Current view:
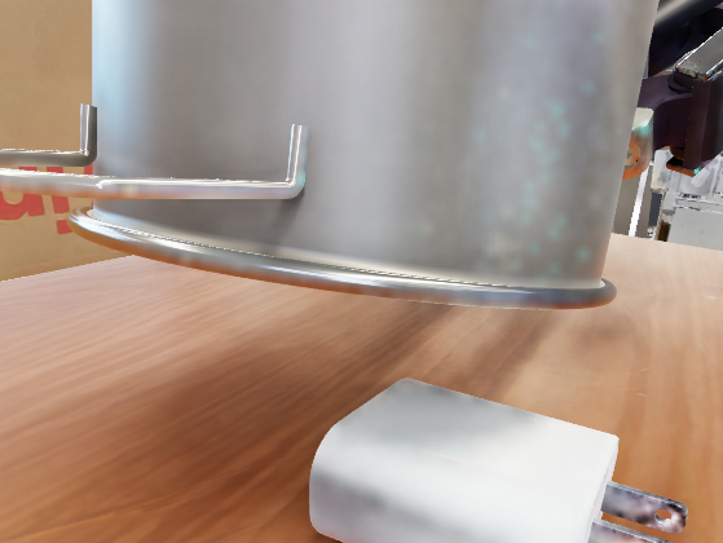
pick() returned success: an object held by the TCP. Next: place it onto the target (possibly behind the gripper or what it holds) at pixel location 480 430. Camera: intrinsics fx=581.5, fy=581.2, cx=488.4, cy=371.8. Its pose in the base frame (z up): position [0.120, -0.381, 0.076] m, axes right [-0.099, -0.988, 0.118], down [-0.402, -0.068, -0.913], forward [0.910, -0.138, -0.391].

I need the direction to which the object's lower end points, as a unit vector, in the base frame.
[-0.14, 0.05, -0.99]

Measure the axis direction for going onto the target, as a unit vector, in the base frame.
[0.00, 0.00, -1.00]

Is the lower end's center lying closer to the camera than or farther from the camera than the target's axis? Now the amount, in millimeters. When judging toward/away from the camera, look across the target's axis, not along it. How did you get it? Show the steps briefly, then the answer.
Lower end at (372, 259), target at (480, 430)
Gap along the axis ≈ 24.5 mm
Pushed straight on, it lands at (367, 372)
Its miss has a component of 49.6 px farther from the camera
Scale that way ≈ 2.22 px/mm
Offset = 49.6 / 2.22 = 22.3 mm
Answer: 22.3 mm farther

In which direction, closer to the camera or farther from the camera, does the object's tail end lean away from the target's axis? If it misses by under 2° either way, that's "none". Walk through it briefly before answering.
If it were straight, the object would be seen about 77° from end-on
It's seen about 85° from end-on
Its tail end leans 85 - 77 = 8° farther from the camera, so its lower end points closer to the camera
Answer: Farther

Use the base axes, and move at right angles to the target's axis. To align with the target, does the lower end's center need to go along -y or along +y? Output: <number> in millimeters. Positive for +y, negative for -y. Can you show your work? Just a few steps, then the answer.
Move right ≈ 23.0 mm, along [-0.03, -1.00, 0.00]
Move farther from the camera ≈ -22.3 mm, along [1.00, -0.03, 0.00]
y: 23.0 × -1.0 + -22.3 × -0.03 = -22.3 mm
Answer: -22.3

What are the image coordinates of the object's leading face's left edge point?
(106, 220)

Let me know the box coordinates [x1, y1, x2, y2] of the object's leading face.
[66, 220, 614, 311]

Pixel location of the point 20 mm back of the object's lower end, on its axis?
(383, 153)

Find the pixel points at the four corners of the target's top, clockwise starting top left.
(320, 428), (405, 372), (622, 432), (589, 515)

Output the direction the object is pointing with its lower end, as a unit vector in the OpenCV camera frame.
[-0.15, 0.96, 0.25]

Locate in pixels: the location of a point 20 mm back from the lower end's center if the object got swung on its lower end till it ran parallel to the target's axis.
(376, 152)
